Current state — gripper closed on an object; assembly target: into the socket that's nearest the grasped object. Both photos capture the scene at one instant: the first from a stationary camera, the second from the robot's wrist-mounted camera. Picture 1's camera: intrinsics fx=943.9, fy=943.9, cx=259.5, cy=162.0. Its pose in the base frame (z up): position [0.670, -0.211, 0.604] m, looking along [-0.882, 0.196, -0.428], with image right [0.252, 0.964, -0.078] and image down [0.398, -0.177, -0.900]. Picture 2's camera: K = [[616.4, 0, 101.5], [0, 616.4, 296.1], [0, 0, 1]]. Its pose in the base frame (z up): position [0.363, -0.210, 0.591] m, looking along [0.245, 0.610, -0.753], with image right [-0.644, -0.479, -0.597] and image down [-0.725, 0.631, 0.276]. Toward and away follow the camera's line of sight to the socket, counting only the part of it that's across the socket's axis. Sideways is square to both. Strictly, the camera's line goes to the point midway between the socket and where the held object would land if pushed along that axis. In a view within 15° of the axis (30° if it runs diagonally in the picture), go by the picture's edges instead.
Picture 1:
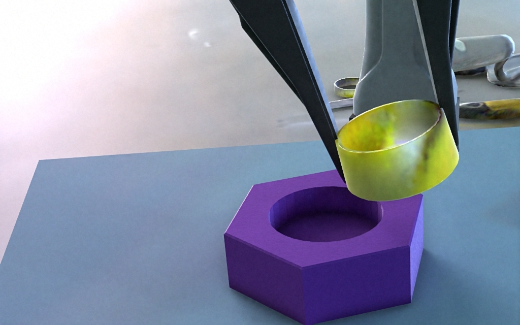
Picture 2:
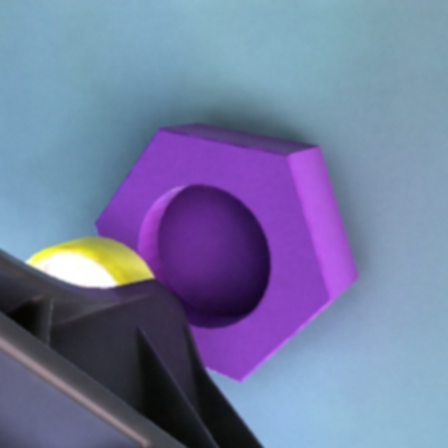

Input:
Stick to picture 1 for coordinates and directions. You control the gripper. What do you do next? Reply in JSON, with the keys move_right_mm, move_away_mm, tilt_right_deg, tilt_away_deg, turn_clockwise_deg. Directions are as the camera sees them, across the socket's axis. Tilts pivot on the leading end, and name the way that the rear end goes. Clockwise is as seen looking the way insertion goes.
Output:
{"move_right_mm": -26.7, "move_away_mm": 1.2, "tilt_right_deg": 14, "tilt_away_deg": 1, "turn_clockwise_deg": 0}
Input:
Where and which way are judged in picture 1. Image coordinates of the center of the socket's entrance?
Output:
(325, 212)
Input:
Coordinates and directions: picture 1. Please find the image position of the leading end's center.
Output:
(402, 171)
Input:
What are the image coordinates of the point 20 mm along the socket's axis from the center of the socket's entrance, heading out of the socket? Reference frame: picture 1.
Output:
(322, 160)
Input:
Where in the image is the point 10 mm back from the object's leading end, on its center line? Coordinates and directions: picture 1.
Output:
(394, 146)
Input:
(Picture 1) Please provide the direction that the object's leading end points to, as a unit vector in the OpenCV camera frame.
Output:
[0.32, 0.86, 0.40]
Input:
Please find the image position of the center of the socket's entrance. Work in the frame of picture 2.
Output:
(199, 258)
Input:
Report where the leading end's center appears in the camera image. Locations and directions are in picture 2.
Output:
(98, 305)
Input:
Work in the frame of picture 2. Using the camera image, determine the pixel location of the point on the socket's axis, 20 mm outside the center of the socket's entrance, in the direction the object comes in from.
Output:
(160, 277)
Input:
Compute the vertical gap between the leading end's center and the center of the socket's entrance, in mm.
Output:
15.5 mm
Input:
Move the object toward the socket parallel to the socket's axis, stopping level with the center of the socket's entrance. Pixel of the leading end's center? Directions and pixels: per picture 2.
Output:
(129, 290)
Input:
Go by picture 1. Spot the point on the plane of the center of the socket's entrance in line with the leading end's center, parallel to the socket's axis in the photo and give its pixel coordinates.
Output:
(403, 212)
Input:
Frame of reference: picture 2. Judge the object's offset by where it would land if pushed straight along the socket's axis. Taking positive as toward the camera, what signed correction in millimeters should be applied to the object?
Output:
+26.8 mm
